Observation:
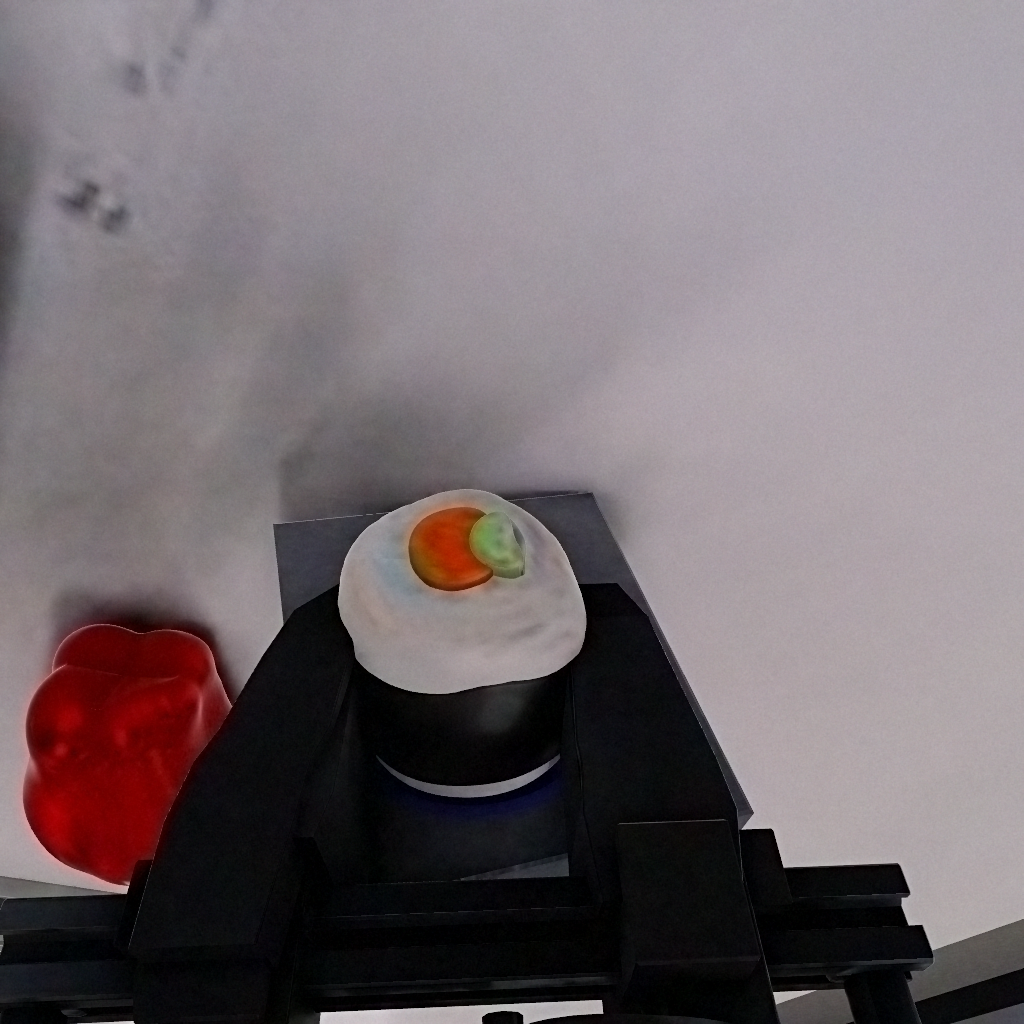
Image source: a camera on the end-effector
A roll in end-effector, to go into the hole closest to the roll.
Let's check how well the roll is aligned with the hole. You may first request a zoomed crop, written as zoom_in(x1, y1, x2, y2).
zoom_in(190, 480, 710, 1000)
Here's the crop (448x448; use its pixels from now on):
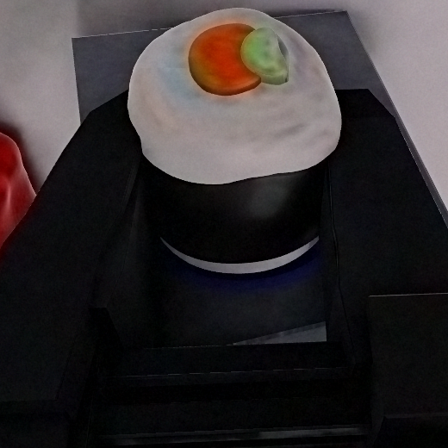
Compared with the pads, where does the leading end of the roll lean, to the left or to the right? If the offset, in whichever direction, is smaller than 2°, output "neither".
neither
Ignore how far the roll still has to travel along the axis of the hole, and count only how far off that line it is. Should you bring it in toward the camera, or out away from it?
Out away from it
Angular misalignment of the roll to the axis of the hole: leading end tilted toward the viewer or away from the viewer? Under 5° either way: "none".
none
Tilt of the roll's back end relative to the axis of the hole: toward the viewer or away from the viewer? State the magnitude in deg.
away, 0.9°
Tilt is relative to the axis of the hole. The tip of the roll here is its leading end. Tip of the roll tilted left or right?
Right
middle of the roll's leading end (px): (241, 196)
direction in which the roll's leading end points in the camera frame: [-0.01, 0.74, 0.67]
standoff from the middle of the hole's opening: 2.5 mm
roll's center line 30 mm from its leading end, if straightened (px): (260, 94)
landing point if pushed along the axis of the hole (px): (240, 203)
